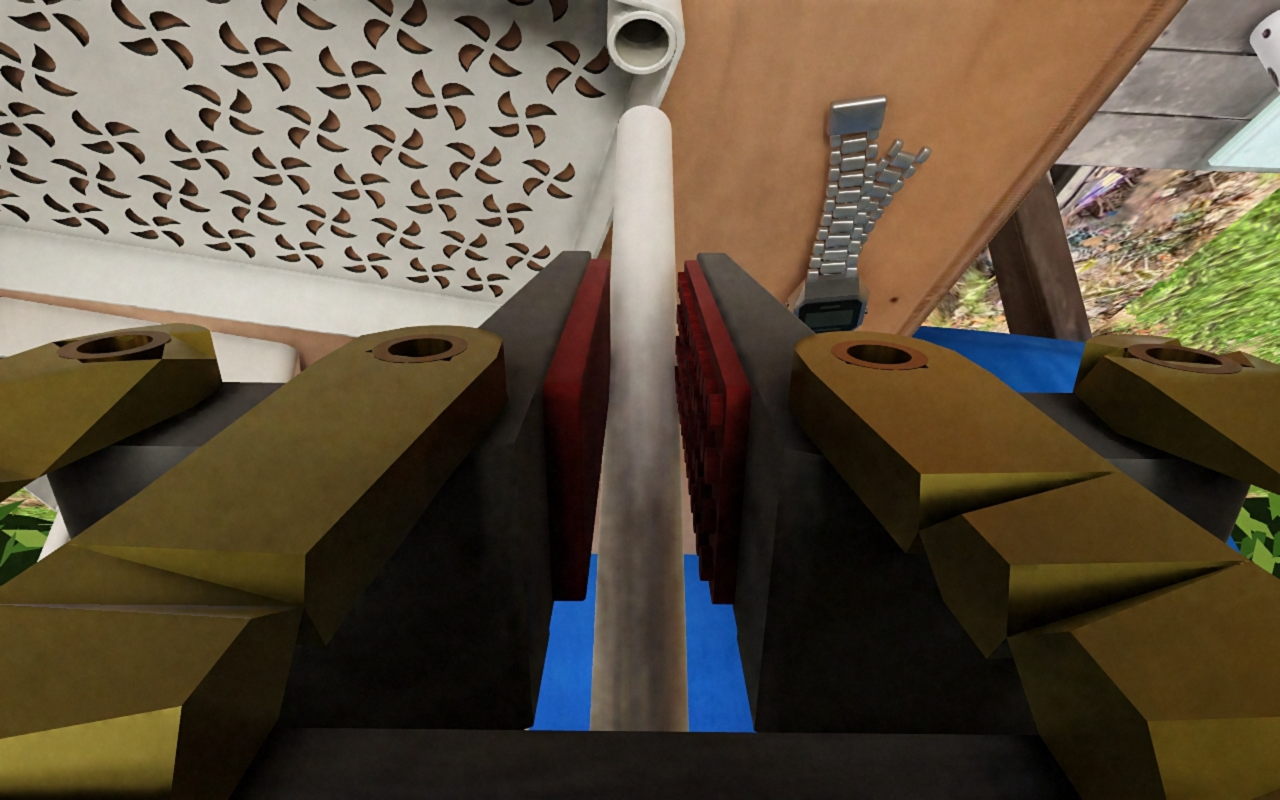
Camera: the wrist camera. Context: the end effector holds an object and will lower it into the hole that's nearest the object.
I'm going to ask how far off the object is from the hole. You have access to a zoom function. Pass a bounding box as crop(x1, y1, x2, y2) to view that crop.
crop(420, 0, 820, 400)
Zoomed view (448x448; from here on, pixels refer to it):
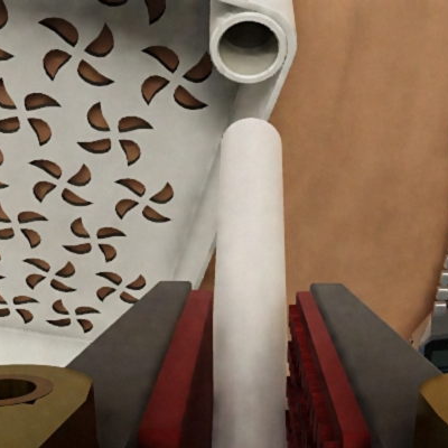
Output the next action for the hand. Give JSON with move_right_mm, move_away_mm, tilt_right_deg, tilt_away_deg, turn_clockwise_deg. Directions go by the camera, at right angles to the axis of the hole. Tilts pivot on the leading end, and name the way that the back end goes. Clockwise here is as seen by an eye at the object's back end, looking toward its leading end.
{"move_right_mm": -0.2, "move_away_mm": -5.8, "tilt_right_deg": 1, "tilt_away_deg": 9, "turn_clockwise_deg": 0}
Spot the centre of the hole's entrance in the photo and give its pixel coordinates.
x=248, y=50
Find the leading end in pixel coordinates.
x=251, y=145
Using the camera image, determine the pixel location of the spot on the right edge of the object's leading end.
x=281, y=144
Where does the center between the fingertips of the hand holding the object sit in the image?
x=249, y=368
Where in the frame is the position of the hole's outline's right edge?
x=278, y=49
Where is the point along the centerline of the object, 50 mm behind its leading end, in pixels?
x=249, y=328
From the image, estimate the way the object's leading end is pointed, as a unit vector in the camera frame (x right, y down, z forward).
[0.01, -0.83, 0.56]
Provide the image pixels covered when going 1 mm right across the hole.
4.9
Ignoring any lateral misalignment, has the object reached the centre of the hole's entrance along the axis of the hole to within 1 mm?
no
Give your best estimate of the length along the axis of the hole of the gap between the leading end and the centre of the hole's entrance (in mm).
20.4 mm
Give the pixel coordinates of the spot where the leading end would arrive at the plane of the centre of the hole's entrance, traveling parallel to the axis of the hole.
x=250, y=75
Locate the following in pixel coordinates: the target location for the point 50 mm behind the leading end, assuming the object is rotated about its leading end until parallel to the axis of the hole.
x=255, y=356
